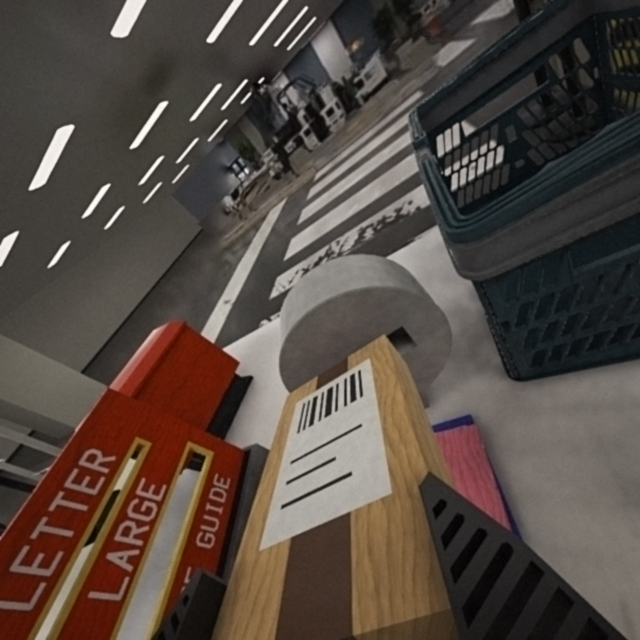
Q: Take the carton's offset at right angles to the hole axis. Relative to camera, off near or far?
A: Near
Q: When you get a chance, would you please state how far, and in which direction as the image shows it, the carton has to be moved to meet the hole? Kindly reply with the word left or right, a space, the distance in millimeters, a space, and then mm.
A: right 19.8 mm
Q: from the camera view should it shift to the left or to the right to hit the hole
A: to the right
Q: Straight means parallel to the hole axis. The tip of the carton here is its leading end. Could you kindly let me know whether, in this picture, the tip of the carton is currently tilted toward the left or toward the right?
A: The tip is tilted toward the right.
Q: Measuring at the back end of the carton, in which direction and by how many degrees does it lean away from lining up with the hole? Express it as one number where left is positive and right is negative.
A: +6°
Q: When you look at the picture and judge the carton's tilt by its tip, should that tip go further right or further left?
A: The tip should go further left.
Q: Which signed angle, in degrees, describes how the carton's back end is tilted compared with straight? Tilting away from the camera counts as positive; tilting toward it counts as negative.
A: -16°
